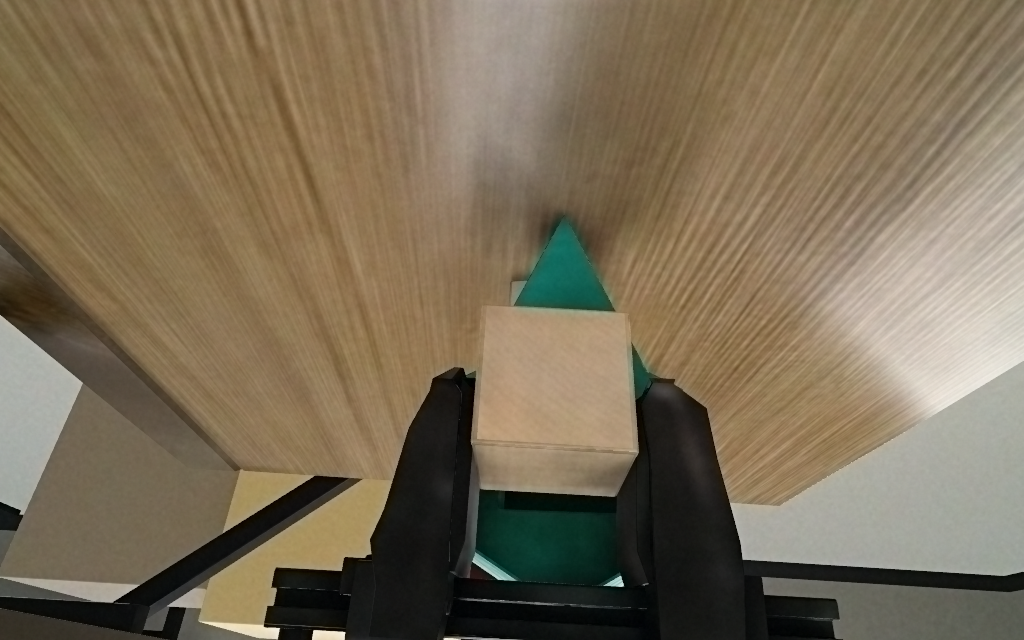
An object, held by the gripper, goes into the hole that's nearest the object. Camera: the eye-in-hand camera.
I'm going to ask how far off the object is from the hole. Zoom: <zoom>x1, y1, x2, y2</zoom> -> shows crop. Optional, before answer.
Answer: <zoom>450, 380, 710, 640</zoom>
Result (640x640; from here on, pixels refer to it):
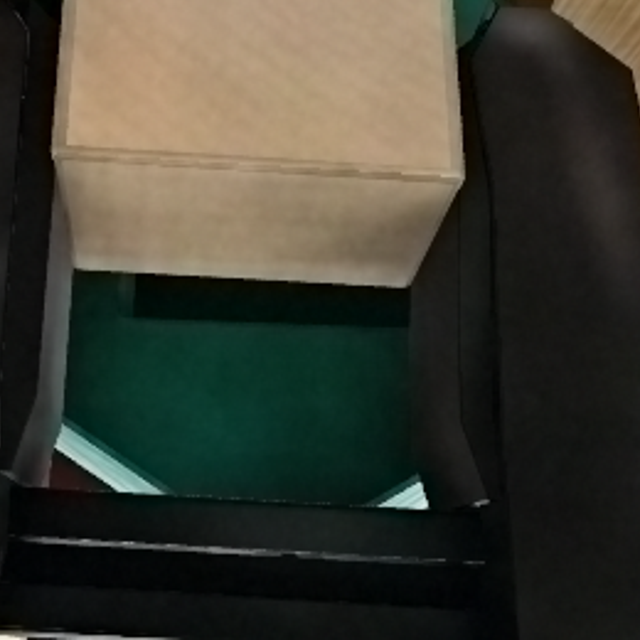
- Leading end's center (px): (243, 124)
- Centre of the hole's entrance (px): (275, 176)
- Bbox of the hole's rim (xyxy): [115, 40, 436, 329]
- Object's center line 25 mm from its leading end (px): (262, 9)
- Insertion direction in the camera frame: [0.06, 0.52, 0.85]
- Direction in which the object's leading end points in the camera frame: [-0.01, 0.52, 0.85]
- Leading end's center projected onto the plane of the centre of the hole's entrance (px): (245, 191)
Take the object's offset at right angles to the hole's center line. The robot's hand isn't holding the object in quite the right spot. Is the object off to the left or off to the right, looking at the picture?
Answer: It's off to the left.
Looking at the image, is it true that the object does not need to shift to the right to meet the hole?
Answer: No
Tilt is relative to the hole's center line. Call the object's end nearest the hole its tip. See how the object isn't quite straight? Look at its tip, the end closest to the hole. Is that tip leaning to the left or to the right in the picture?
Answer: Left
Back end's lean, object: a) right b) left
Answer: a
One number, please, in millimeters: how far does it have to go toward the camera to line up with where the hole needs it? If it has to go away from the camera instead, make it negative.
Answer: -1.6 mm
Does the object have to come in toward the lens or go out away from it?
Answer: out
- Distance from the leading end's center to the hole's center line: 0.36 cm
